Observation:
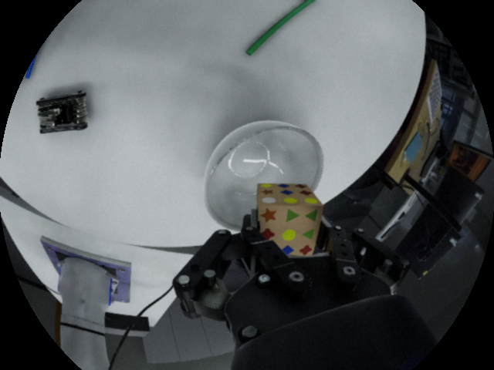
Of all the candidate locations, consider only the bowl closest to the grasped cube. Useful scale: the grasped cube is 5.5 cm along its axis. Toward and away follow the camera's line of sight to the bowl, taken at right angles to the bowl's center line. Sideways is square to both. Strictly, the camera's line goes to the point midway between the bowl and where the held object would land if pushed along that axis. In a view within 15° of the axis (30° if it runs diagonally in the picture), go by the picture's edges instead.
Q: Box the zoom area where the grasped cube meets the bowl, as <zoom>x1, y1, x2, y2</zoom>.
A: <zoom>150, 60, 370, 280</zoom>
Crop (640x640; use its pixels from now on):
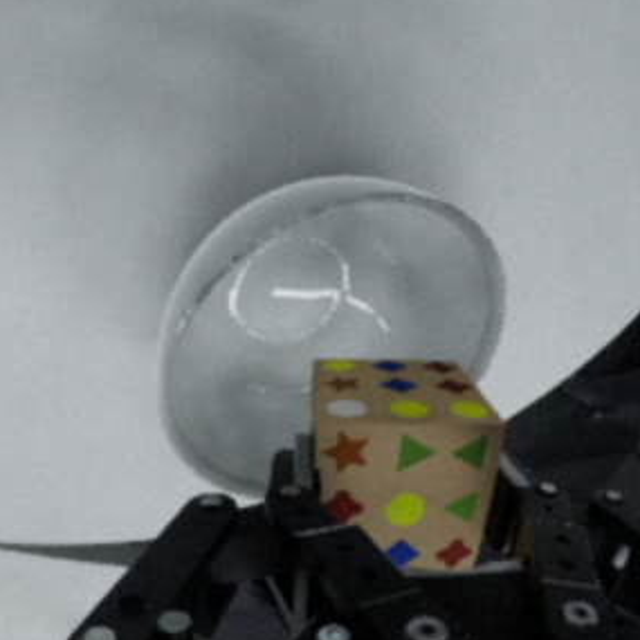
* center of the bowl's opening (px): (352, 377)
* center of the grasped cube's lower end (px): (379, 424)
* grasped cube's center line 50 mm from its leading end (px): (402, 497)
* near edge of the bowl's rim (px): (257, 245)
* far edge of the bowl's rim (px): (406, 455)
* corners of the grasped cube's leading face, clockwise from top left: (312, 357), (453, 359), (436, 482), (308, 483)
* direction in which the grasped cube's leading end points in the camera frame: [0.04, -0.32, 0.95]
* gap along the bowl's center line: 20 mm
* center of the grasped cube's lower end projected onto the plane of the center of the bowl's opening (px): (356, 392)
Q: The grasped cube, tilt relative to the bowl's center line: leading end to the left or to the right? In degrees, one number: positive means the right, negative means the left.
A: 7
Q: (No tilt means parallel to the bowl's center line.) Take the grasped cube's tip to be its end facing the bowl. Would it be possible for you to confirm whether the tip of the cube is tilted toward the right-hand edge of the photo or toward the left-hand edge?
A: It is tilted toward the right-hand edge.
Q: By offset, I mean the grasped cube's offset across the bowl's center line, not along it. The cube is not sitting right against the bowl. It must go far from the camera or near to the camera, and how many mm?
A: Near to the camera, by 9 mm.
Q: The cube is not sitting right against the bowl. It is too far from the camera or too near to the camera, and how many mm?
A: Too far from the camera, by 9 mm.
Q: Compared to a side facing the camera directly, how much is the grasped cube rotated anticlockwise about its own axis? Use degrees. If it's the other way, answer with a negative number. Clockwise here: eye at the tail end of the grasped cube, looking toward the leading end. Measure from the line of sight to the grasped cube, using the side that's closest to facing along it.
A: -20
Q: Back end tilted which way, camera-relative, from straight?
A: Toward the camera.
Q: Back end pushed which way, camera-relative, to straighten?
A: Away from the camera.
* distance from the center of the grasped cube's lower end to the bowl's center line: 9 mm
